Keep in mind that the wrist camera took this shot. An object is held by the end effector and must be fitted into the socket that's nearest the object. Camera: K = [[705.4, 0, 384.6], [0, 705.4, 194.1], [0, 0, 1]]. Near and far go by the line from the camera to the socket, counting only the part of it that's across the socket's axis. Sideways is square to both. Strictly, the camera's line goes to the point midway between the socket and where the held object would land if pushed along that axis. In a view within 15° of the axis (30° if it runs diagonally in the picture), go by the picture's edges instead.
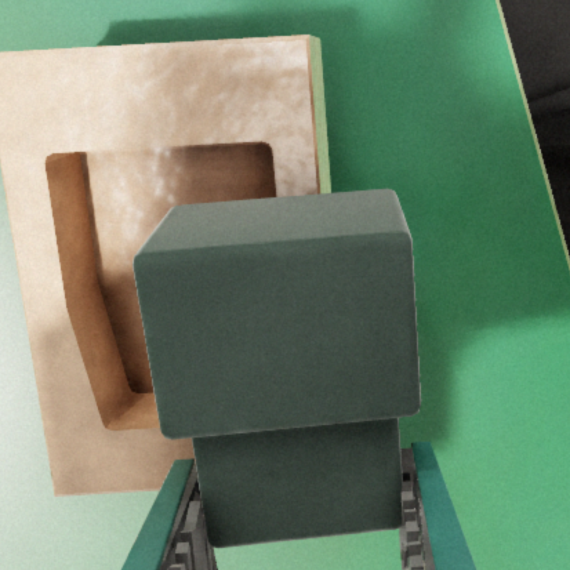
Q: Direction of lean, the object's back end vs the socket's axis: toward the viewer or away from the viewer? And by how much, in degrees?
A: Away, 2.1°
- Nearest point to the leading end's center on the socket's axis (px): [167, 300]
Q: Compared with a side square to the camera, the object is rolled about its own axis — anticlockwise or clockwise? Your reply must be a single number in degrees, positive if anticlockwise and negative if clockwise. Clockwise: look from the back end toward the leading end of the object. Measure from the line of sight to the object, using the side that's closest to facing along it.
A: +10.5
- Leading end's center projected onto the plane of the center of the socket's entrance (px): [300, 324]
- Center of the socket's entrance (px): [174, 292]
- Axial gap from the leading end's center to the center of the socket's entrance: 5.3 mm
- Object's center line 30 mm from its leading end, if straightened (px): [280, 400]
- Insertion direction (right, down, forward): [-0.02, -0.19, 0.98]
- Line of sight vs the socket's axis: 24.3°
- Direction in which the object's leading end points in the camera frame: [-0.07, -0.26, 0.96]
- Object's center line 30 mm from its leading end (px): [290, 411]
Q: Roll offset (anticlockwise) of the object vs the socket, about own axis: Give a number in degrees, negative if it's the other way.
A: +0.6
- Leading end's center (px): [298, 333]
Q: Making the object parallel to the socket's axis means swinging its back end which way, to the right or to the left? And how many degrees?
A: Left, 4.9°
